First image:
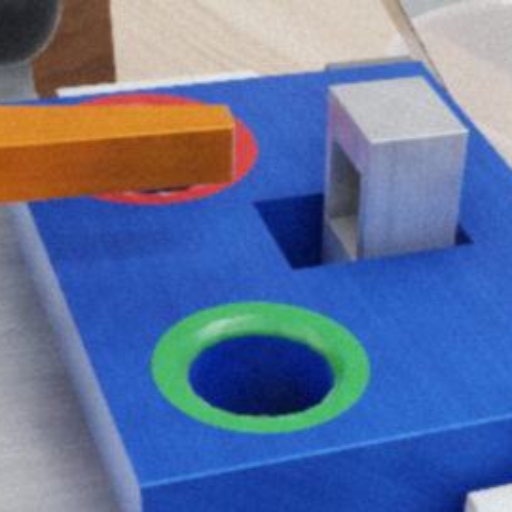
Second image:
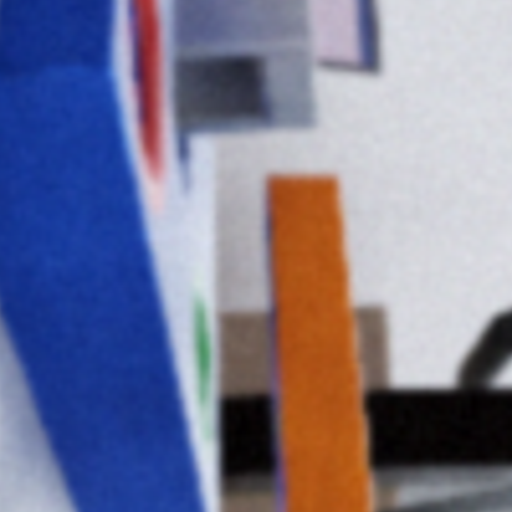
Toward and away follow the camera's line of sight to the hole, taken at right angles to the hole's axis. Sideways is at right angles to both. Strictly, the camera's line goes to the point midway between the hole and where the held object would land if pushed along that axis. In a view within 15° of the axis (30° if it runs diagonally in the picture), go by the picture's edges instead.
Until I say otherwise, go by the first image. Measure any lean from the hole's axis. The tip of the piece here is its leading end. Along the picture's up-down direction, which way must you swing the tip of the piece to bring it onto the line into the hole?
Upward
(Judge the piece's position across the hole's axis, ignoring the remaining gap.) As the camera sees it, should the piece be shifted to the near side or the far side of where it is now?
the far side
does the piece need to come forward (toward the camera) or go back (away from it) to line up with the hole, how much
back, 5 mm
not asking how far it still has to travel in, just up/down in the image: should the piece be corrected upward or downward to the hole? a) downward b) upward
a
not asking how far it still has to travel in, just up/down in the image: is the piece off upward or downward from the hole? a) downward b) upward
b
